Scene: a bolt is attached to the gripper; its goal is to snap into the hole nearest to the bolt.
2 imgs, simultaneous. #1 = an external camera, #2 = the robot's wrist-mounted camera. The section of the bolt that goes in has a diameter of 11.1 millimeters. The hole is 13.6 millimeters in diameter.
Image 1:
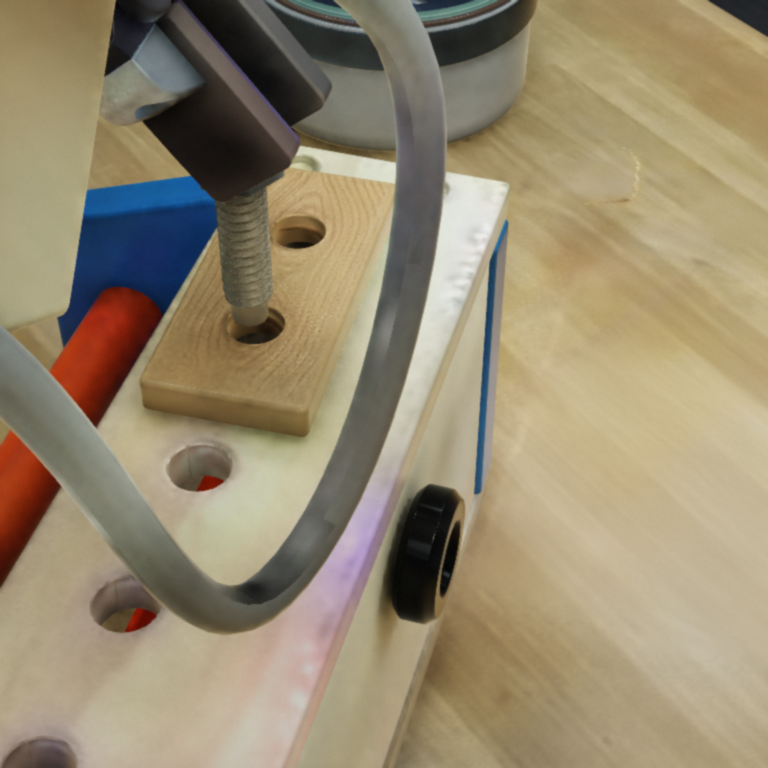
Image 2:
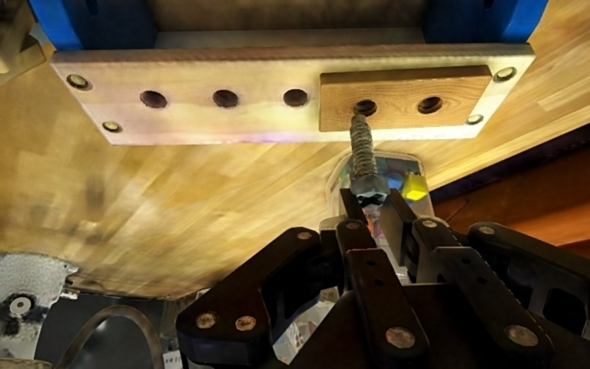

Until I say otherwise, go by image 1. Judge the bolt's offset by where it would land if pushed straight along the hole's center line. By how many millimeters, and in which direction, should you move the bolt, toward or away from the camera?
4 mm away from the camera
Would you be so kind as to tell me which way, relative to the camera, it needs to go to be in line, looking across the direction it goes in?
Away from the camera
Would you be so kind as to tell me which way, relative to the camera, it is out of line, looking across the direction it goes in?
Toward the camera
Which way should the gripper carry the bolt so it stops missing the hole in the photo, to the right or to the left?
It should carry it to the right.
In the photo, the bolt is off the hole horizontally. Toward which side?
The left side
